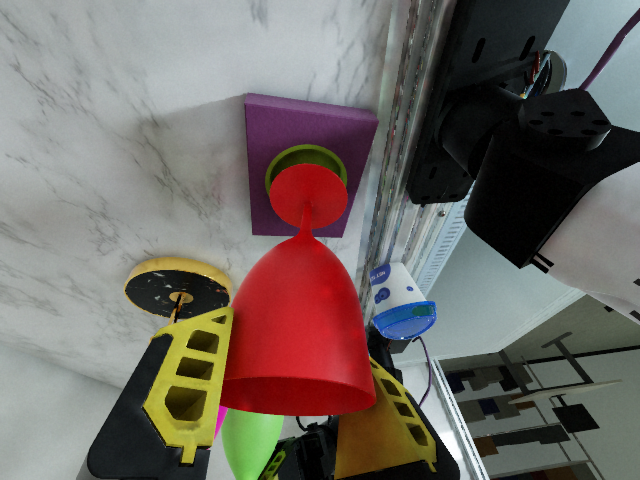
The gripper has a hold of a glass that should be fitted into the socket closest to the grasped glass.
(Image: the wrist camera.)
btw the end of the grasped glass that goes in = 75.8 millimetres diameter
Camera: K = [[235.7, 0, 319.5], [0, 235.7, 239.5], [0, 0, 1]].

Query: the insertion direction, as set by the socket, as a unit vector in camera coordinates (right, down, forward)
[-0.12, -0.72, 0.69]
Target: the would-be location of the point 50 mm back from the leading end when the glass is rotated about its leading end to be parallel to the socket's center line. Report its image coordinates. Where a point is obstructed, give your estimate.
(313, 235)
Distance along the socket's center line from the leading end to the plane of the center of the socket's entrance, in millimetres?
27.3 mm
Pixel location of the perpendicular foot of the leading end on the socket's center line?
(309, 200)
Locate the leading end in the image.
(308, 199)
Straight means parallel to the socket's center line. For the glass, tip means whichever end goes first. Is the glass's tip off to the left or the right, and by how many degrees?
The right, 8.1°
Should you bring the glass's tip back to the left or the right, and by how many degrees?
The left, 8.1°
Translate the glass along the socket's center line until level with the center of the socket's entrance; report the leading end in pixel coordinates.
(306, 184)
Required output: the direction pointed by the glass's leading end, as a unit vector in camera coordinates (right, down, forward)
[0.03, -0.71, 0.70]
